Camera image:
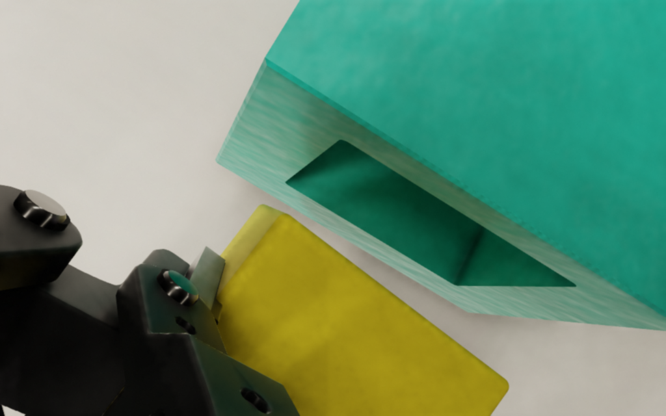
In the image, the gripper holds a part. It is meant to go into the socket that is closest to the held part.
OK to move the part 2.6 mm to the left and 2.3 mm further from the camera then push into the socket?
Not yet. That move goes the wrong way. Tilt the part's tail end 9° to the right and 7° nearer to the camera, pivoting on its leading end. Move the part 2.6 mm to the right and 2.3 mm further from the camera. Then guide it straight in.
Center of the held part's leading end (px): (368, 279)
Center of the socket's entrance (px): (410, 227)
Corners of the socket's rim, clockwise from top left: (284, 182), (341, 138), (579, 286), (455, 285)
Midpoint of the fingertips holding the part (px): (291, 370)
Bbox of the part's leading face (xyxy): [261, 201, 515, 386]
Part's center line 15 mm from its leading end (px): (323, 340)
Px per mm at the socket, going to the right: 4.8
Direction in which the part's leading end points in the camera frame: [0.60, -0.80, 0.08]
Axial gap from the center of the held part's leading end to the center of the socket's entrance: 14.1 mm
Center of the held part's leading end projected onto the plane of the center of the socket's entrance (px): (400, 218)
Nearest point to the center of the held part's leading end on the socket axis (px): (379, 287)
